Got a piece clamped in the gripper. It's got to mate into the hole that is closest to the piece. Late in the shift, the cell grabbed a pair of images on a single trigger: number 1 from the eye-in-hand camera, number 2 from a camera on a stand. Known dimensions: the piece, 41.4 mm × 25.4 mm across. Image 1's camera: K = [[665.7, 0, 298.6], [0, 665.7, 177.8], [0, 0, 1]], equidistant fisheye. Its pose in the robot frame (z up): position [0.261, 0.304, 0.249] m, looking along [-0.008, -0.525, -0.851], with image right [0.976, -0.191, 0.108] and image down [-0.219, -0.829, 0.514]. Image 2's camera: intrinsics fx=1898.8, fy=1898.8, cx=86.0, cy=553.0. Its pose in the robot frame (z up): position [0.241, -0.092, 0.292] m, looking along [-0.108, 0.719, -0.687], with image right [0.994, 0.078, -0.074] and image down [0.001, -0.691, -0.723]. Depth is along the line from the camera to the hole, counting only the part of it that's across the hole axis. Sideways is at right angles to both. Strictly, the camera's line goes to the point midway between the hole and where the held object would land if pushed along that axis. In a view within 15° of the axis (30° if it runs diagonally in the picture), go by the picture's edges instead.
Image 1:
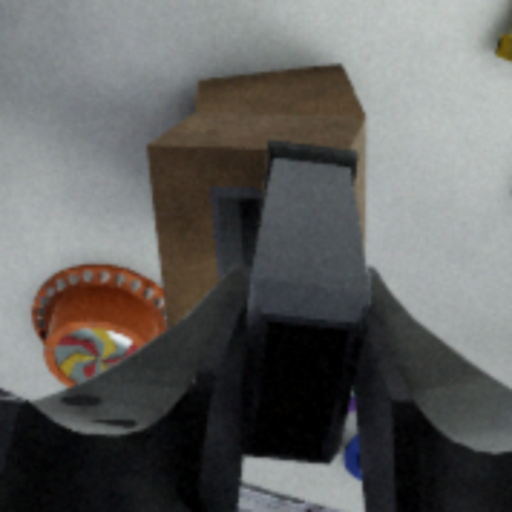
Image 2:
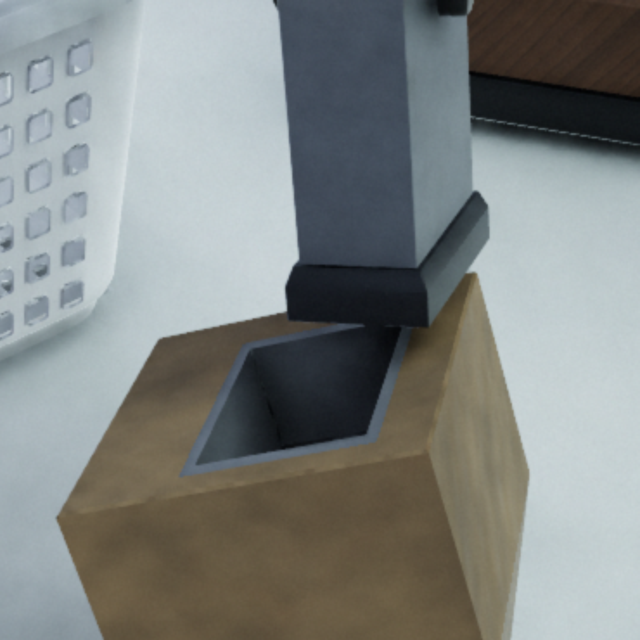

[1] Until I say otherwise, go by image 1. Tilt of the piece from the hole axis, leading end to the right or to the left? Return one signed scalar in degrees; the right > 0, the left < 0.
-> -10

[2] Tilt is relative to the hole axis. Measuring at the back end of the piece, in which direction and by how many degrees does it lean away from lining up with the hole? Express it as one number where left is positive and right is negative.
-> -10°

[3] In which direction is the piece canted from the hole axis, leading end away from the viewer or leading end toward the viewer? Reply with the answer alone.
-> away

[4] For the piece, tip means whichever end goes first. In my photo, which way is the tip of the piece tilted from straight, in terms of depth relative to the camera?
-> Away from the camera

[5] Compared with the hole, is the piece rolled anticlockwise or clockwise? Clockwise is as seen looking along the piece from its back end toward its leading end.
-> clockwise

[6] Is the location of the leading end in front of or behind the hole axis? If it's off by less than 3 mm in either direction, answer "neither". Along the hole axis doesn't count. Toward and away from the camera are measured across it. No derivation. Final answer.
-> in front

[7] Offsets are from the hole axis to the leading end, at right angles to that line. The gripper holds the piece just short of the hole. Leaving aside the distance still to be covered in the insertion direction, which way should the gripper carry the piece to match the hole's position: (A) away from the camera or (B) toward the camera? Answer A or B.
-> A

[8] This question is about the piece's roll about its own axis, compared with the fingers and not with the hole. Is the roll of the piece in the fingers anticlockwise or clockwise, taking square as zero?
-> clockwise
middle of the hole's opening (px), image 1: x=266, y=265
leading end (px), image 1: x=303, y=212
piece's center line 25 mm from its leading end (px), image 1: x=302, y=247
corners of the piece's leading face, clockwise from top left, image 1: x=268, y=139, x=357, y=150, x=336, y=279, x=254, y=269
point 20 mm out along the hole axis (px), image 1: x=248, y=295
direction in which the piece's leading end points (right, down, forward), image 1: [0.02, -0.32, 0.95]
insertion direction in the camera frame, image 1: [0.22, -0.33, 0.92]
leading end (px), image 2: x=391, y=279
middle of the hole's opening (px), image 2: x=304, y=388
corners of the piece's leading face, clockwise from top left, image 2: x=358, y=235, x=490, y=239, x=428, y=328, x=286, y=321
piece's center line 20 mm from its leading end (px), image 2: x=385, y=172
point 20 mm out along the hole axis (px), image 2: x=271, y=285
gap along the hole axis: 7.9 mm
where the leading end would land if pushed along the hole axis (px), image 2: x=402, y=318
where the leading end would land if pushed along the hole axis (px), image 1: x=309, y=202

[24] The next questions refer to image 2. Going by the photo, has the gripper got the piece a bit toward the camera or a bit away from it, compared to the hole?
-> A bit away from the camera, 18.0 mm.

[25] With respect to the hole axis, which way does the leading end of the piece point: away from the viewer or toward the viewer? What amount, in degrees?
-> 2 degrees away

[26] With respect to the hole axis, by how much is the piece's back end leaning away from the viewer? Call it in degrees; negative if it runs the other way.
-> -2
